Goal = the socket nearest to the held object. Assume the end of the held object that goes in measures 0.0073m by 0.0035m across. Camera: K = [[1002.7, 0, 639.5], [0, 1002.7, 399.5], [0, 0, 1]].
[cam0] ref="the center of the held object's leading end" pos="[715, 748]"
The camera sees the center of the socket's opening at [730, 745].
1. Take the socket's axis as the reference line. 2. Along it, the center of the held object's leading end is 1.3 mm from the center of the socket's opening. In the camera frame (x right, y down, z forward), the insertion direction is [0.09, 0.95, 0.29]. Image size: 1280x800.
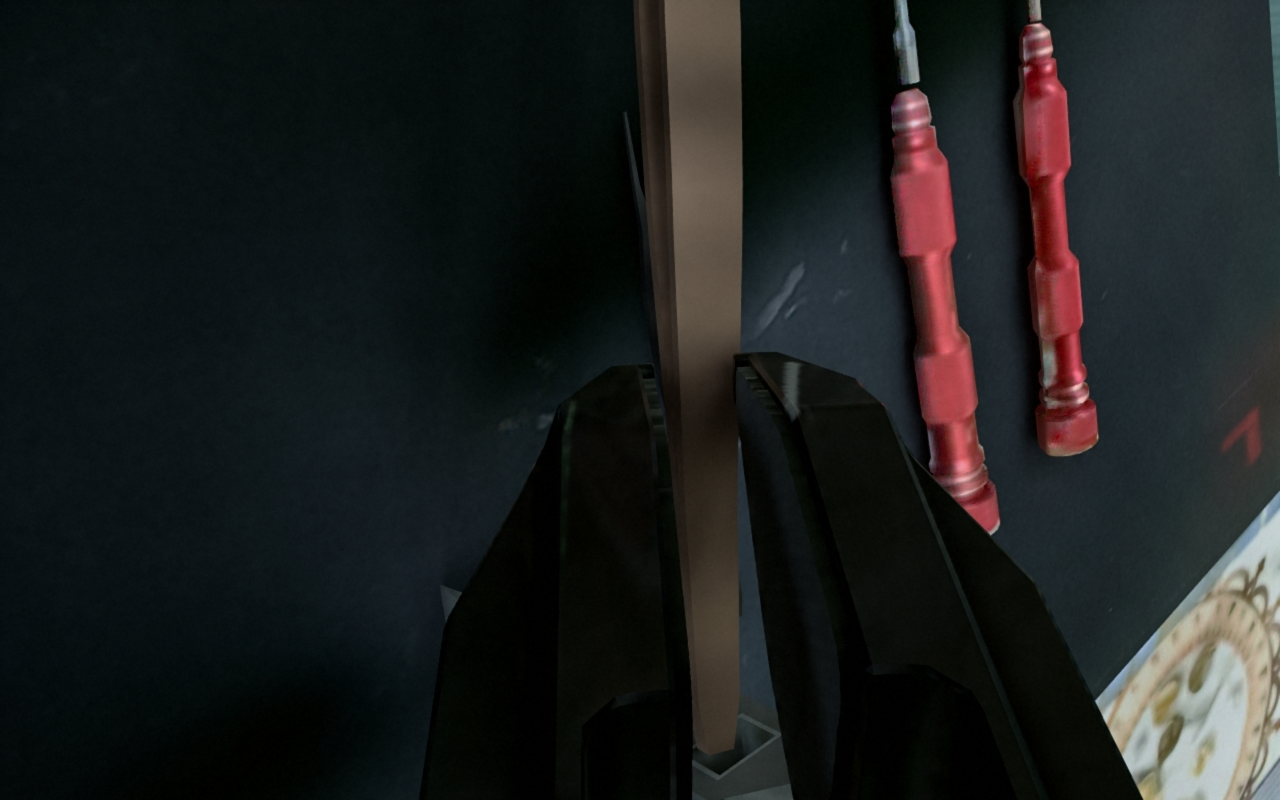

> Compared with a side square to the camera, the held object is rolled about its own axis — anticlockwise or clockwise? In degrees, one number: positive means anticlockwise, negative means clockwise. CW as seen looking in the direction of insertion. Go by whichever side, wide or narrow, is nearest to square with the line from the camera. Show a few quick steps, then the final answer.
Across its leading end, its midline runs from [700, 752] to [729, 744]
Square to the camera, that would run from [698, 748] to [732, 748]
So it's rolled about 31° anticlockwise
Answer: 31
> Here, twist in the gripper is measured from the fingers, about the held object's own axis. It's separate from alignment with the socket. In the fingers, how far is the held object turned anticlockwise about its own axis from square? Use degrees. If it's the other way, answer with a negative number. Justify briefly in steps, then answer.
Across its leading end, its midline runs from [700, 752] to [729, 744]
Square in the fingers, that would run from [698, 749] to [732, 747]
So it's rolled about 27° anticlockwise
Answer: 27
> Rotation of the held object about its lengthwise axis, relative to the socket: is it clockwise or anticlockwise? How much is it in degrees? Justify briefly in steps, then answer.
Across its leading end, its midline runs from [700, 752] to [729, 744]
Matched to the socket, that would run from [703, 753] to [727, 743]
So it's rolled about 13° clockwise
Answer: 13 deg clockwise
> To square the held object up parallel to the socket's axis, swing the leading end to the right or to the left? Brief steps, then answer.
Leading end at [715, 748]
50 mm back along its center line: [696, 286]
If it were straight, that would be at [678, 295]
The difference has a component of 17.9 px to the right
At about 9.97 px/mm, that's 17.9 / 9.97 = 1.8 mm
Its tail end leans asin(1.8 / 50) = 2° that way, so its leading end points to the left
Answer: right
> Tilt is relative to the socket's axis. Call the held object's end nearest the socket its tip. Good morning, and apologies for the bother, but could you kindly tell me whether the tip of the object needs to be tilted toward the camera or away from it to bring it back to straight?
Away
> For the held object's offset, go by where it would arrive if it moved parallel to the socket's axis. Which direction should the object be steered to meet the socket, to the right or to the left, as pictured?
It should be steered to the right.
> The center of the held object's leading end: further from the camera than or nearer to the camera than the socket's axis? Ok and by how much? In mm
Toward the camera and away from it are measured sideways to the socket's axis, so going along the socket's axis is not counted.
2.2 mm nearer
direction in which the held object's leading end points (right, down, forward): [0.04, 1.00, 0.04]
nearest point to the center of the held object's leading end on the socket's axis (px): [729, 735]
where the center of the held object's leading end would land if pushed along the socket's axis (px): [716, 758]
